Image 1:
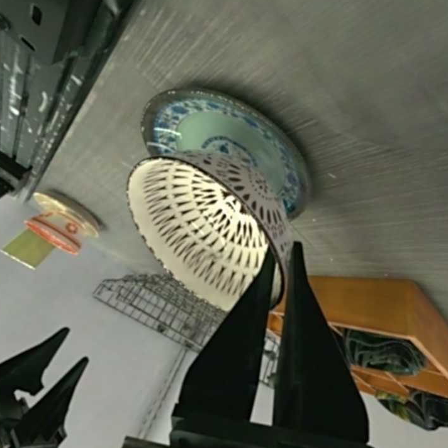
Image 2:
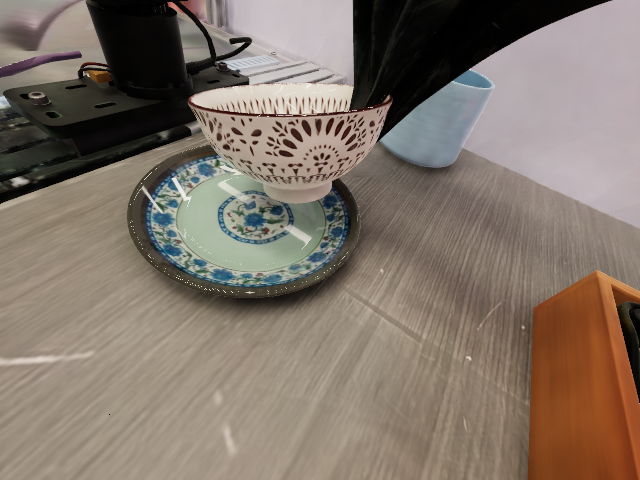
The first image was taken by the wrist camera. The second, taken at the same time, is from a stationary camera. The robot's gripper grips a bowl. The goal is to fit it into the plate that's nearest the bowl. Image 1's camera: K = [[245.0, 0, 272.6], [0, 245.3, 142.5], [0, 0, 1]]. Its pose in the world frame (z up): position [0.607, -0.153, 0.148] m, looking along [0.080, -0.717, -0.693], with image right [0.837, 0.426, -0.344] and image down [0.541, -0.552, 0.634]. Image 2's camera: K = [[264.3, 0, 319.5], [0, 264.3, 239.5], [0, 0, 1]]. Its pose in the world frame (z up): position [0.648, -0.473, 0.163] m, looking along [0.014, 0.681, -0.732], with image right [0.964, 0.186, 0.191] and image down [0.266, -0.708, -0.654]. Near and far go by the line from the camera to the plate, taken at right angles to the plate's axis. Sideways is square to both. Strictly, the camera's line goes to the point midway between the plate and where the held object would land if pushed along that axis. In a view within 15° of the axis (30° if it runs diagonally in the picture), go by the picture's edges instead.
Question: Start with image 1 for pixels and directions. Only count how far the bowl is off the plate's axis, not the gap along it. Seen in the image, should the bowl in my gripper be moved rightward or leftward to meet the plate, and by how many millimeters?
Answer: Leftward, 26.7 mm
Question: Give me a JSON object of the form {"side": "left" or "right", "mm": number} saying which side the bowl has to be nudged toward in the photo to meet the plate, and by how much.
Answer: {"side": "left", "mm": 26.7}
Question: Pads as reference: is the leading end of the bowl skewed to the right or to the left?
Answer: right
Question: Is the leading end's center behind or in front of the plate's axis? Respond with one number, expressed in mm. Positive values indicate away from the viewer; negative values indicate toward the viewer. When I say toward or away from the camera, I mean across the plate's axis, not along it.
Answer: -13.4
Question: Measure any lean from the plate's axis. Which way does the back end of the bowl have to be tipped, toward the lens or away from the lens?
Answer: Away from the lens
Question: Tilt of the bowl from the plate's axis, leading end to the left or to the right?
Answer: right
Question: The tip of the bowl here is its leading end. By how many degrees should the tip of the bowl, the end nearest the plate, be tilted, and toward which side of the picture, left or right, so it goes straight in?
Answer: 12° to the left
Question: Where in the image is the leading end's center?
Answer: (249, 188)
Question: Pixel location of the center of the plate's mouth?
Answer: (220, 171)
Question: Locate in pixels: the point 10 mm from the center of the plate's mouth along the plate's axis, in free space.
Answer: (214, 180)
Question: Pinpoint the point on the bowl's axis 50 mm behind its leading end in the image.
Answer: (207, 232)
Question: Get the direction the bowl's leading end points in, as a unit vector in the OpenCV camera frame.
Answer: [0.45, -0.40, 0.80]
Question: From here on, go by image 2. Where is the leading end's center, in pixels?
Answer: (298, 188)
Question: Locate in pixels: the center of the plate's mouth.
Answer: (256, 199)
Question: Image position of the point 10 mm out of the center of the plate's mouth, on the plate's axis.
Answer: (256, 187)
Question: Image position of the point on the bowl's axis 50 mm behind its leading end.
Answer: (294, 113)
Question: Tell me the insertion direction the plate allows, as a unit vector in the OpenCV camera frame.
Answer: [-0.19, 0.65, 0.73]
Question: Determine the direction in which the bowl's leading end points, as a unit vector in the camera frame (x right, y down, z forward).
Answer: [0.00, 0.80, 0.59]
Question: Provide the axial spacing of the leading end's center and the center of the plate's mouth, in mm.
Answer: 8.0 mm
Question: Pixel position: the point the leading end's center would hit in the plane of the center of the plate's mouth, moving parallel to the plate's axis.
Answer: (296, 196)
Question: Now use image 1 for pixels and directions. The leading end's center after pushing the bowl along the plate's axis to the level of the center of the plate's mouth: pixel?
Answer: (253, 180)
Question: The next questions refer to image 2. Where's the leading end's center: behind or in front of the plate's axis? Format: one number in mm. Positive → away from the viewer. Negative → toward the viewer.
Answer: +7.7
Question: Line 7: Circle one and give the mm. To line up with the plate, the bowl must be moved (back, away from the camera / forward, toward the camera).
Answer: Forward, toward the camera, 7.7 mm
